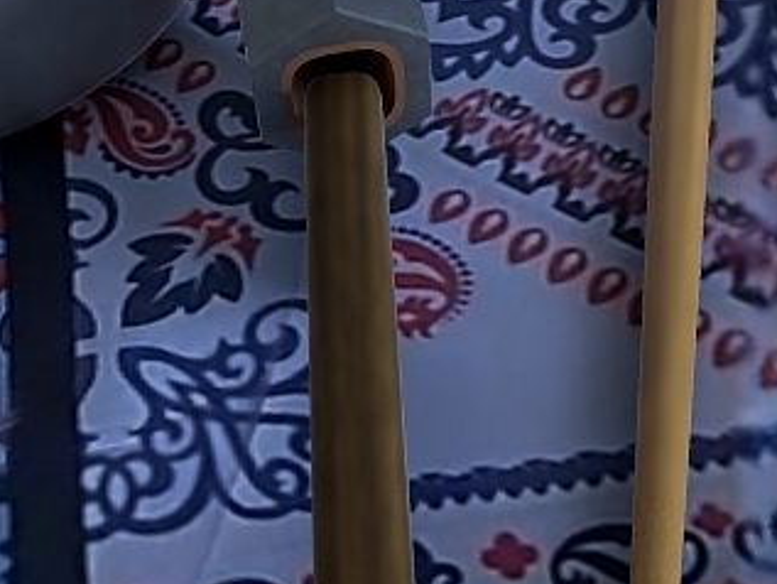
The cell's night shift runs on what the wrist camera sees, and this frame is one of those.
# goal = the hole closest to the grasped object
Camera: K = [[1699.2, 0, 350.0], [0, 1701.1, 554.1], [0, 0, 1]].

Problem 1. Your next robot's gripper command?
Tilt the grasped object's back end 6 degrees right and 10 degrees away from the camera, pivoting on its leading end. Then guide it straight in.
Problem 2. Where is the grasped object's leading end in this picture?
[343, 101]
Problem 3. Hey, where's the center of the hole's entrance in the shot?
[344, 92]
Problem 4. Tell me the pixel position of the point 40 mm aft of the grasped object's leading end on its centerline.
[356, 402]
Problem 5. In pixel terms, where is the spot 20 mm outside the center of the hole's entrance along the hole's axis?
[379, 253]
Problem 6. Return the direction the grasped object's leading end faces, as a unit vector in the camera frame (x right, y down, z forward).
[-0.03, -0.75, 0.66]
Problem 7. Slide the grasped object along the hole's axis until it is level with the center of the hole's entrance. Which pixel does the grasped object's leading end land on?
[342, 97]
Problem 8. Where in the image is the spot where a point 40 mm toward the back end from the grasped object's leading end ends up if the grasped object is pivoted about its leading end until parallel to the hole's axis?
[419, 450]
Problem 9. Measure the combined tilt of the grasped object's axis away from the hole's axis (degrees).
11 degrees
